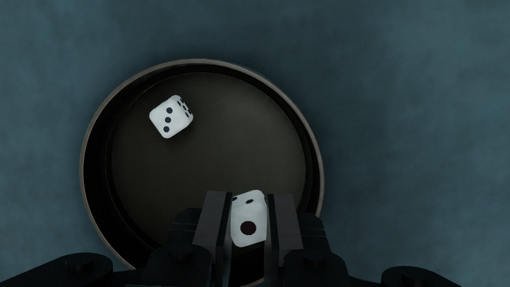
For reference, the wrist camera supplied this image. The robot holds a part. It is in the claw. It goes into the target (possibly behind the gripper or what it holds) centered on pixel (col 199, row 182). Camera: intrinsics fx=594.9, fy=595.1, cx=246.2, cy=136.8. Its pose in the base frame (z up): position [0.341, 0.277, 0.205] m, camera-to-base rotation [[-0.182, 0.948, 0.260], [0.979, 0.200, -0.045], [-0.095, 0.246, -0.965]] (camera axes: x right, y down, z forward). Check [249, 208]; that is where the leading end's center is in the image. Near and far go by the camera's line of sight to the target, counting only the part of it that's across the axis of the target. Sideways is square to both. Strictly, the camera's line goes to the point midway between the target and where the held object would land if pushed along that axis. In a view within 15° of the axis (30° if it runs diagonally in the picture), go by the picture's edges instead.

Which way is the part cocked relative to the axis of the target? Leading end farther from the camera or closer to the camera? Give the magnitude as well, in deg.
closer, 4 degrees
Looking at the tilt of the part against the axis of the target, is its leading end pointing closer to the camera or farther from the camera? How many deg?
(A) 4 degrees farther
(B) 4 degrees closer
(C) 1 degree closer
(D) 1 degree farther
B
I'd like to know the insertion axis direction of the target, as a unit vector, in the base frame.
[0.00, 0.00, -1.00]
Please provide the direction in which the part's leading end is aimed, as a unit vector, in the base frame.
[-0.08, -0.09, -0.99]
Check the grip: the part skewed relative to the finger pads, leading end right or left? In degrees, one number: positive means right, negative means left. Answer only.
0
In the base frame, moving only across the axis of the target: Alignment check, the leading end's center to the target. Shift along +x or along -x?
+x
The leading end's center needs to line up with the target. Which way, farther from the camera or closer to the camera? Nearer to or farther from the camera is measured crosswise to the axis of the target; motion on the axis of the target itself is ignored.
farther
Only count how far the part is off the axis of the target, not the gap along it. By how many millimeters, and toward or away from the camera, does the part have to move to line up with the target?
11.6 mm away from the camera.
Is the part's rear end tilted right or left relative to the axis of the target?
right
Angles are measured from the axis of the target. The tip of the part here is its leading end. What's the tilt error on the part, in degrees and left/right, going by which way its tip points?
6° left
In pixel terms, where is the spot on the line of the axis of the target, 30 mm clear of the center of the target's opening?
[181, 216]
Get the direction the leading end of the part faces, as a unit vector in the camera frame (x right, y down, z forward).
[0.02, -0.34, 0.94]
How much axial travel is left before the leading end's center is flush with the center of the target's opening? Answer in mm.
34.3 mm
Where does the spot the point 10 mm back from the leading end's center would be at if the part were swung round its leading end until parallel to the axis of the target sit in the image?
[245, 222]
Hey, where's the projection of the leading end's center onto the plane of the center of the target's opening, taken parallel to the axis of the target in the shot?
[258, 170]
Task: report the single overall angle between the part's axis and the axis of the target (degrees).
7 degrees
